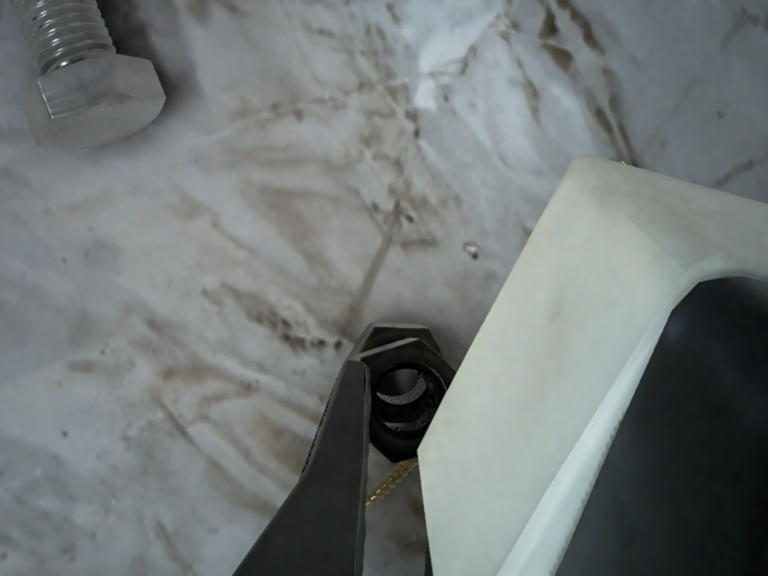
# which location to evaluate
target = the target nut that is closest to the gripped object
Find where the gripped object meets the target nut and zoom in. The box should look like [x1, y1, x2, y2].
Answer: [270, 280, 480, 490]
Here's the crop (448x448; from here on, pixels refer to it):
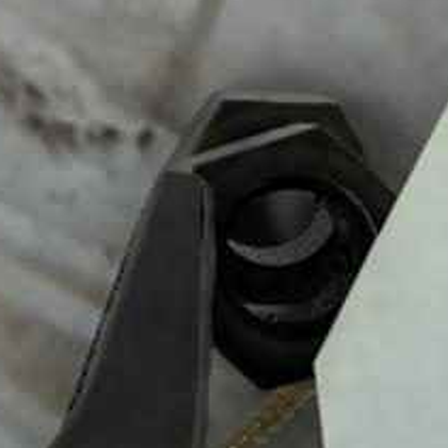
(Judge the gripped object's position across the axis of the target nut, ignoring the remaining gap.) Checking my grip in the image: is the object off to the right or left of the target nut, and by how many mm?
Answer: Left, 2.1 mm
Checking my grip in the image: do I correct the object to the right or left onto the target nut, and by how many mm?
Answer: Right, 2.1 mm
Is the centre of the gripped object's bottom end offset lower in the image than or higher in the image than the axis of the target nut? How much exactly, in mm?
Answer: 2.3 mm lower
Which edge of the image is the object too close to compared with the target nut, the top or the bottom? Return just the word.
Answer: bottom
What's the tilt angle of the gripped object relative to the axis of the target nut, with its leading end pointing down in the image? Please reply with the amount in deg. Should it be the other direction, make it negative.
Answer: 5
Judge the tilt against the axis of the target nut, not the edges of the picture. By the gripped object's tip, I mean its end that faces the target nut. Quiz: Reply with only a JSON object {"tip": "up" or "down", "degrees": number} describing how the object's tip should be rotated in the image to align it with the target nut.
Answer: {"tip": "up", "degrees": 5}
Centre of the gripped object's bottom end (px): (272, 246)
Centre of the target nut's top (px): (277, 205)
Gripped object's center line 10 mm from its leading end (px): (291, 257)
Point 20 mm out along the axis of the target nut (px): (310, 238)
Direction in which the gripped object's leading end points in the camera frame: [-0.15, 0.04, 0.99]
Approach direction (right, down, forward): [-0.13, -0.04, 0.99]
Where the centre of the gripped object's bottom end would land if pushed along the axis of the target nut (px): (256, 227)
